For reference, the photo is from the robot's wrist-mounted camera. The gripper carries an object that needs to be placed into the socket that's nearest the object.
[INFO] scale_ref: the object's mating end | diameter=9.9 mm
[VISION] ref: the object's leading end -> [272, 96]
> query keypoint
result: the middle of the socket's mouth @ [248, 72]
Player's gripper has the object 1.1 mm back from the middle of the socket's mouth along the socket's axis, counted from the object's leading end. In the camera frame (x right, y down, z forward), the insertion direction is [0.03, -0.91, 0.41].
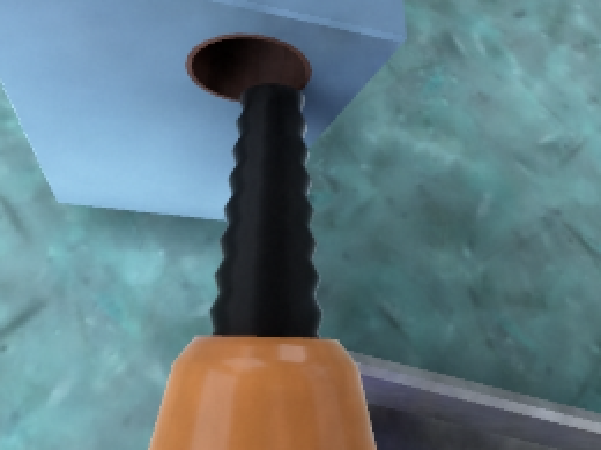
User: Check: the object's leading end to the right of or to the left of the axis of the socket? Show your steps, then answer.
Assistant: Leading end at [272, 96], socket at [248, 72]
Gap along the axis ≈ 1.1 mm
Pushed straight in, it lands at [272, 86]
Its miss has a component of 24.7 px to the right
Scale that way ≈ 9.7 px/mm
Offset = 24.7 / 9.7 = 2.5 mm
=> right
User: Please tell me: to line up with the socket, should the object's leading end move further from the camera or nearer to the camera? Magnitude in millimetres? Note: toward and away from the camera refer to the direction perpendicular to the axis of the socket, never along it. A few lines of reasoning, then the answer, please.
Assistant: Leading end at [272, 96], socket at [248, 72]
Gap along the axis ≈ 1.1 mm
Pushed straight in, it lands at [272, 86]
Its miss has a component of 12.8 px further from the camera
Scale that way ≈ 5.16 px/mm
Offset = 12.8 / 5.16 = 2.5 mm
=> nearer, 2.5 mm
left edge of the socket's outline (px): [191, 69]
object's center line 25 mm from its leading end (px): [264, 357]
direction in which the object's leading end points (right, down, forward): [0.02, -0.92, 0.39]
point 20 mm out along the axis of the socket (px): [235, 276]
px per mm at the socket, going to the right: 10.0
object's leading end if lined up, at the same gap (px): [248, 82]
